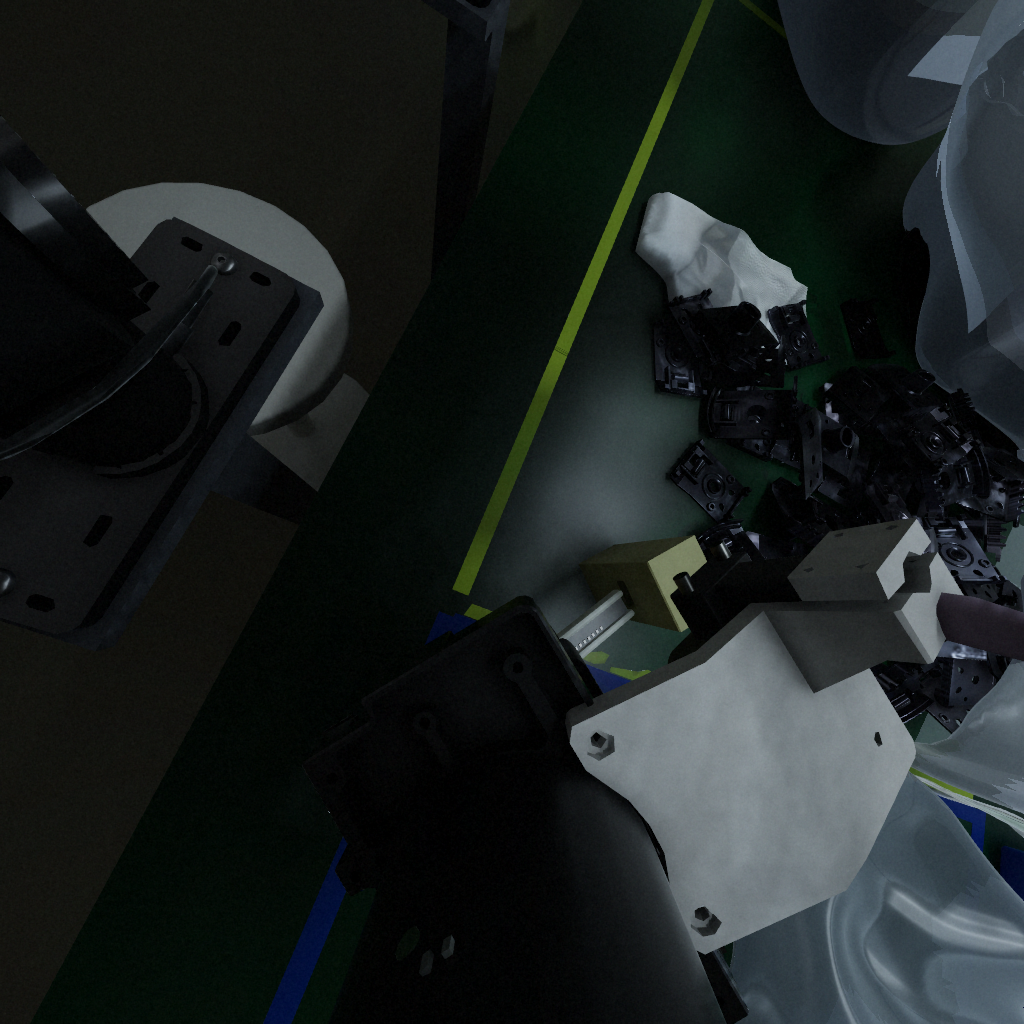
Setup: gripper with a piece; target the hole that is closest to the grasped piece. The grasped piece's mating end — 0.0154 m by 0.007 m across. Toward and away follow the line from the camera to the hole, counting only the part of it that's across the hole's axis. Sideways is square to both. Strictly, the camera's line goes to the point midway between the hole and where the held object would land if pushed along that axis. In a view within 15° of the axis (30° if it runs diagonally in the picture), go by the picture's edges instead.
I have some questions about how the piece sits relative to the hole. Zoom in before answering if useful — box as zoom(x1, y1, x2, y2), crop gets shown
zoom(530, 550, 680, 700)
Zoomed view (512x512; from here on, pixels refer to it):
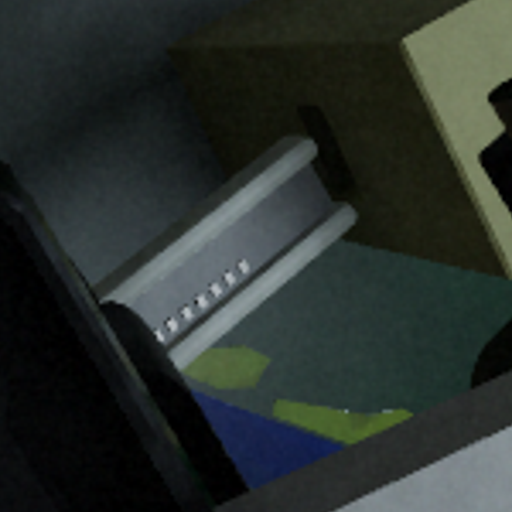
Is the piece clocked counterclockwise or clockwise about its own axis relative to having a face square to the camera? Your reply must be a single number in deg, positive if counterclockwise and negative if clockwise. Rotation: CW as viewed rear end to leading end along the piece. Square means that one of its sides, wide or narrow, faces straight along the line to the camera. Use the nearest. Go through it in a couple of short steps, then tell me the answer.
Across its leading end, its midline runs from x=299, y=131 to x=350, y=218
Square to the camera, that would run from x=290, y=135 to x=360, y=216
So it's rolled about 22° clockwise
Answer: -22
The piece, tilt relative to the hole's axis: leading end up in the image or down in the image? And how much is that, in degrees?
7 deg up
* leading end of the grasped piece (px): x=324, y=175
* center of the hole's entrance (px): x=329, y=152
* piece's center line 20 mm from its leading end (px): x=230, y=251
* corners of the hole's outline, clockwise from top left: x=293, y=103, x=319, y=105, x=365, y=202, x=338, y=197
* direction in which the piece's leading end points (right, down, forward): [0.80, -0.47, 0.38]
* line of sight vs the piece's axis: 62 deg
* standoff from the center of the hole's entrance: 3.0 mm
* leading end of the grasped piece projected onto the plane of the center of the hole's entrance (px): x=340, y=166
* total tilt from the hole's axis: 8 deg
